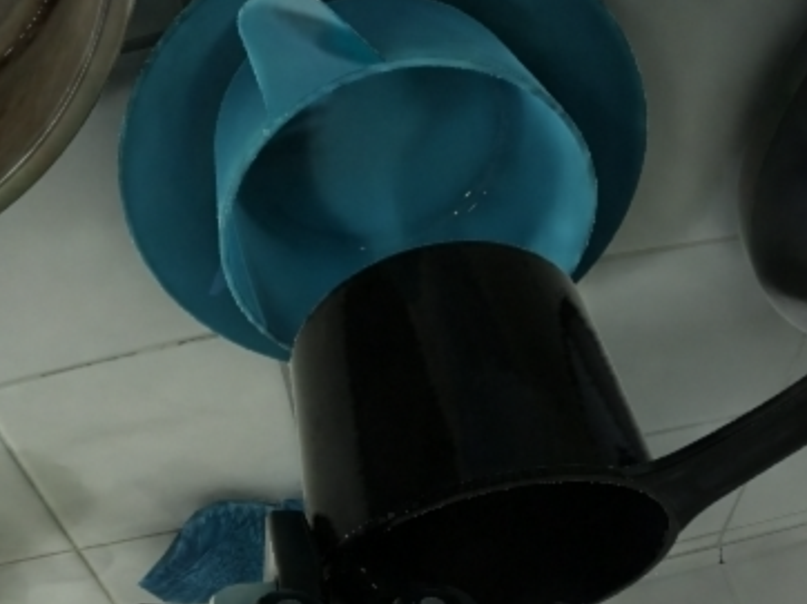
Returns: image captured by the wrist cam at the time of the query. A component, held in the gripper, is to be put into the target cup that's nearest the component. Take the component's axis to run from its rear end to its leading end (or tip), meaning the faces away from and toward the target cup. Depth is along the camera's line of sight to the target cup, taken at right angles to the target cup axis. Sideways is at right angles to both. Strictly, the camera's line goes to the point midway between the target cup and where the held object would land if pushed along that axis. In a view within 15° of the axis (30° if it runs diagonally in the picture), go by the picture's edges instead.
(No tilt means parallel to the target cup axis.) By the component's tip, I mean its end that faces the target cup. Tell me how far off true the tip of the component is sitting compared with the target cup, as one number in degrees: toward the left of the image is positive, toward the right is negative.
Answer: -2.7°

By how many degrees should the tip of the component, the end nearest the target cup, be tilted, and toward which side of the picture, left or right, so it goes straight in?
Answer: 2.7° to the left

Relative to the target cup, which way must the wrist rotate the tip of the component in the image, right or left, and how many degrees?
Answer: Left, 2.7 degrees

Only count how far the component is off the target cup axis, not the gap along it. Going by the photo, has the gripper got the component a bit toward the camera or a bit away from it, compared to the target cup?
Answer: A bit away from the camera, 14 mm.

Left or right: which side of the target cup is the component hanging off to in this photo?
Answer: left

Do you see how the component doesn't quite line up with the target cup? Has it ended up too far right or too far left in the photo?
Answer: It's ended up too far left.

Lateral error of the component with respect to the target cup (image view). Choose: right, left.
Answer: Left

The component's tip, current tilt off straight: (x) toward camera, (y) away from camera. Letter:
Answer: x
